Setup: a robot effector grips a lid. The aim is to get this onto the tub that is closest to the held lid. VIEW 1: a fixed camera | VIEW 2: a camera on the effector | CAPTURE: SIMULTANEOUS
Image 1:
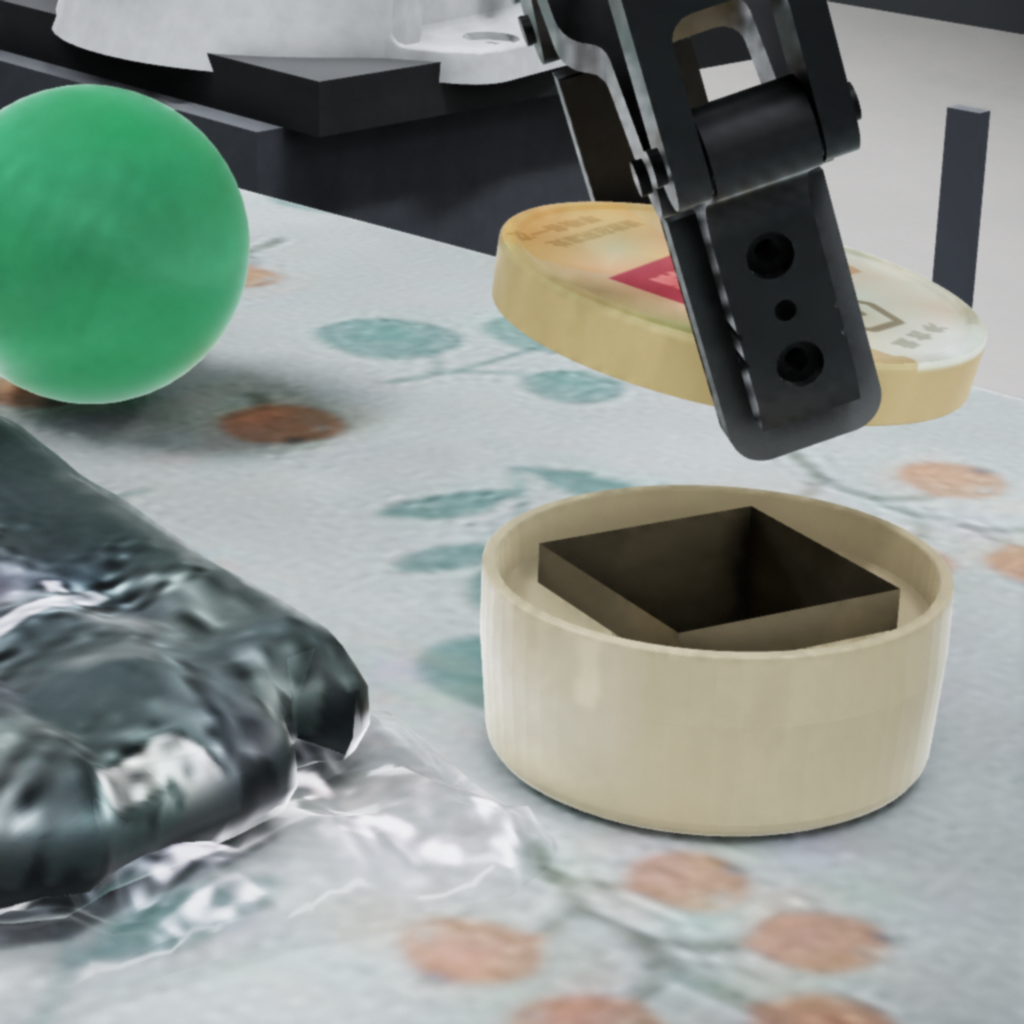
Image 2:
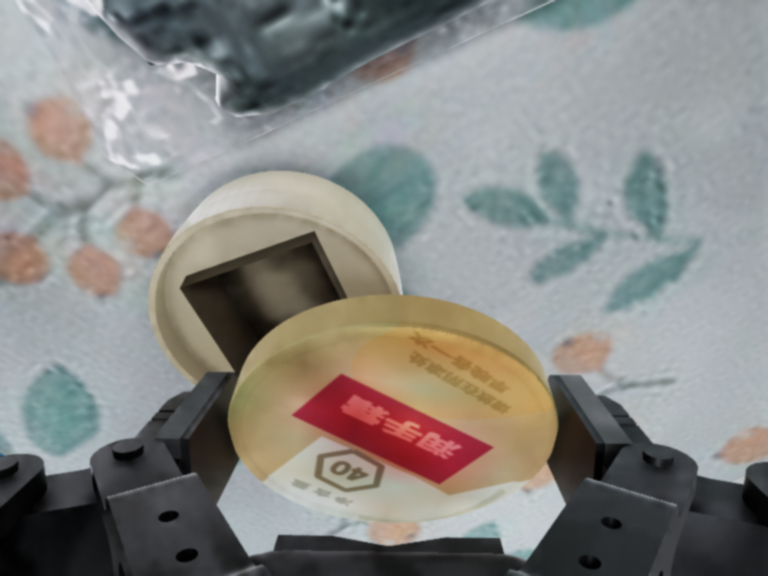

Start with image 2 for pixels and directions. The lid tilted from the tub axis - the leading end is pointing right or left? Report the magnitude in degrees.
0°
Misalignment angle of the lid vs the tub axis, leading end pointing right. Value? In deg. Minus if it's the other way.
0
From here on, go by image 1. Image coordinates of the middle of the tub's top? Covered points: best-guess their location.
(717, 563)
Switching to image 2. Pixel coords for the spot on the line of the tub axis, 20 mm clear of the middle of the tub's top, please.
(264, 371)
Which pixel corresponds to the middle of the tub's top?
(277, 322)
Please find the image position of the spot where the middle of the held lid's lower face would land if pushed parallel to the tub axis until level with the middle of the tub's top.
(391, 345)
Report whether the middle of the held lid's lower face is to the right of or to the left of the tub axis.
Right
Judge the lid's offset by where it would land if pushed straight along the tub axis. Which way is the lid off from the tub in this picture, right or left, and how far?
Right, 31.4 mm
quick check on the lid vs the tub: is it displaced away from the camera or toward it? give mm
away from the camera, 3.5 mm
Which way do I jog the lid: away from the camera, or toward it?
toward
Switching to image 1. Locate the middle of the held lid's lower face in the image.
(730, 338)
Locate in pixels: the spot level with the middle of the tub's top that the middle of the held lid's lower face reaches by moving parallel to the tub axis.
(720, 490)
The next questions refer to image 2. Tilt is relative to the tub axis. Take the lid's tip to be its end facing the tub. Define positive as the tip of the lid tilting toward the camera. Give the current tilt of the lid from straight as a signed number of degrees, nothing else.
9
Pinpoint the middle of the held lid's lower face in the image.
(392, 407)
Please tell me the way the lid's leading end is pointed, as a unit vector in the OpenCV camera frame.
[0.02, -0.66, 0.75]
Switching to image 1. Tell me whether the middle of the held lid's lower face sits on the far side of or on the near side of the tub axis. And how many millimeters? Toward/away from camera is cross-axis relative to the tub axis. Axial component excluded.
31.6 mm to the far side
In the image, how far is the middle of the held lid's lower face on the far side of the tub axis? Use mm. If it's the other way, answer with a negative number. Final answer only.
31.6
